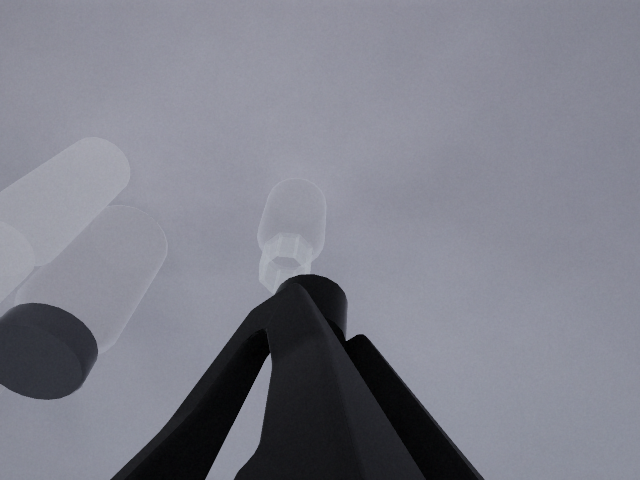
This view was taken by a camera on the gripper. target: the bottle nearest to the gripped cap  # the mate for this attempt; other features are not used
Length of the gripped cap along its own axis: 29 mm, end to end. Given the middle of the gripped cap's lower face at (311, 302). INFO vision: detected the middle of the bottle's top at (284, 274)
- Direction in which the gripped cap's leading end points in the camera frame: [0.09, -0.56, 0.82]
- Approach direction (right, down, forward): [0.03, -0.49, 0.87]
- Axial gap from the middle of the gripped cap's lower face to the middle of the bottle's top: 6.8 mm
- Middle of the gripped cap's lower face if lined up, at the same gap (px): (281, 289)
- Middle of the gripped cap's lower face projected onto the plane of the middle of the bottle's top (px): (312, 286)
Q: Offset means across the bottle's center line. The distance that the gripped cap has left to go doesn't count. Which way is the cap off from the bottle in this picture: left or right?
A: right
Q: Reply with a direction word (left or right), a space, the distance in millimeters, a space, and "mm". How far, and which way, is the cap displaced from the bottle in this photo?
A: right 7.7 mm
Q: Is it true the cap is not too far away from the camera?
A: No
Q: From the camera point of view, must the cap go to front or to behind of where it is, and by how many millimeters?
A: To front, 2.8 mm
